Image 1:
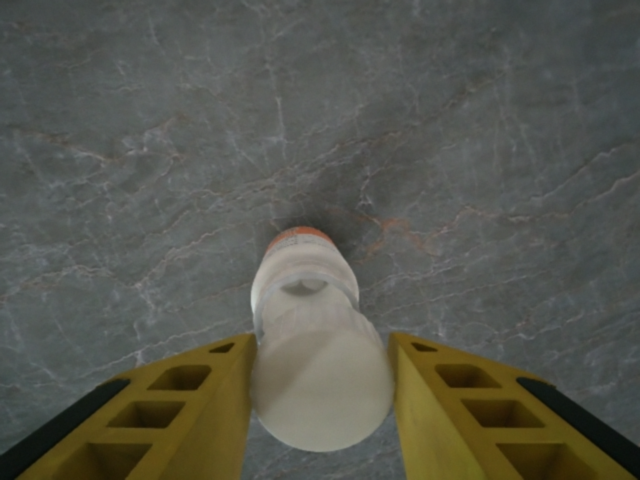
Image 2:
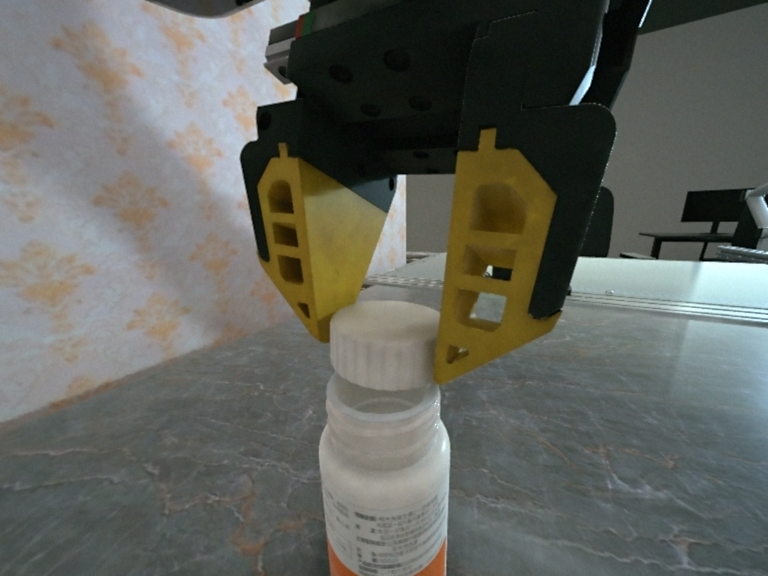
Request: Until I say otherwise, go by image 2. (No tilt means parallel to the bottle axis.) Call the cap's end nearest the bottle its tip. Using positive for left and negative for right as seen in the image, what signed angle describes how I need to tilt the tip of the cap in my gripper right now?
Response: -3°
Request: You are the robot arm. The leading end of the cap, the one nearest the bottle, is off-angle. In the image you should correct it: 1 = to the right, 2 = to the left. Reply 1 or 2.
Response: 1
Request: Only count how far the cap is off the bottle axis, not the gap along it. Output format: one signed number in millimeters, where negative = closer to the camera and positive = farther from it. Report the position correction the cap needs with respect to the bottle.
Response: -12.2
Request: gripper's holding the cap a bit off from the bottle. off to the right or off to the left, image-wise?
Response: to the right
